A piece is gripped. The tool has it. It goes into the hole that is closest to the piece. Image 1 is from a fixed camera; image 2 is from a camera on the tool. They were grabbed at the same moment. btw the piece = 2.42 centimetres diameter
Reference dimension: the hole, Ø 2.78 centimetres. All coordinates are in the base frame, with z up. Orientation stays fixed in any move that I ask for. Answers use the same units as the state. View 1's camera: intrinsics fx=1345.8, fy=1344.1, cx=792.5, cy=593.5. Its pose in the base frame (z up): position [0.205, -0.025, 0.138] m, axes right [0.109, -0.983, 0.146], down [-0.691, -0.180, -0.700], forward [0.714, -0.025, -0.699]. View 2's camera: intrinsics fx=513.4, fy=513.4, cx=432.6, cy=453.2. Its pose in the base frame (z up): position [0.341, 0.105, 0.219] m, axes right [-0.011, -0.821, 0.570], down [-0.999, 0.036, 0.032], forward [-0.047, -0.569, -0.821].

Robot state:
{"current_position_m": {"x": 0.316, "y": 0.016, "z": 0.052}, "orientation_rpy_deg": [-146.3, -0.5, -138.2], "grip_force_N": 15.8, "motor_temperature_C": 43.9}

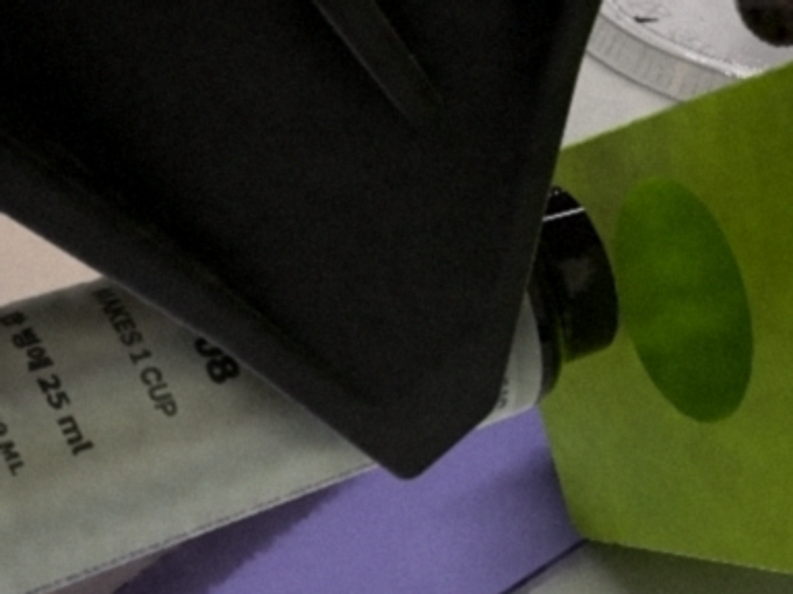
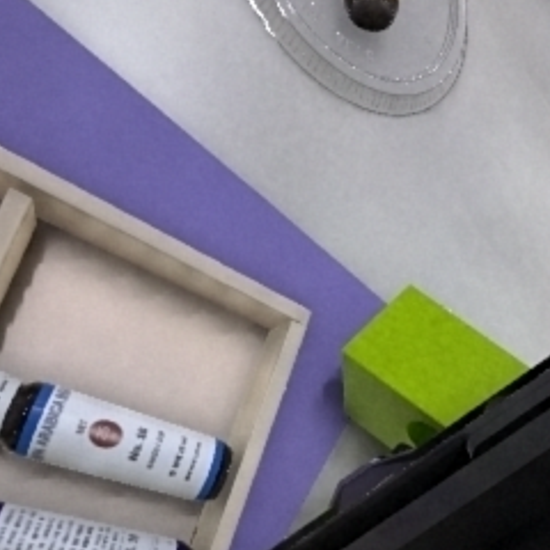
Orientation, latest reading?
[-146.3, -0.5, -138.2]

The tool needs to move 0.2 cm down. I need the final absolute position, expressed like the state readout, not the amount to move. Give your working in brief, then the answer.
Now at {"x": 0.316, "y": 0.016, "z": 0.052}
Move by {"x": 0.000, "y": 0.000, "z": -0.002}
x: 0.316 + 0.000 = 0.316
y: 0.016 + 0.000 = 0.016
z: 0.052 - 0.002 = 0.050
=> {"x": 0.316, "y": 0.016, "z": 0.050}
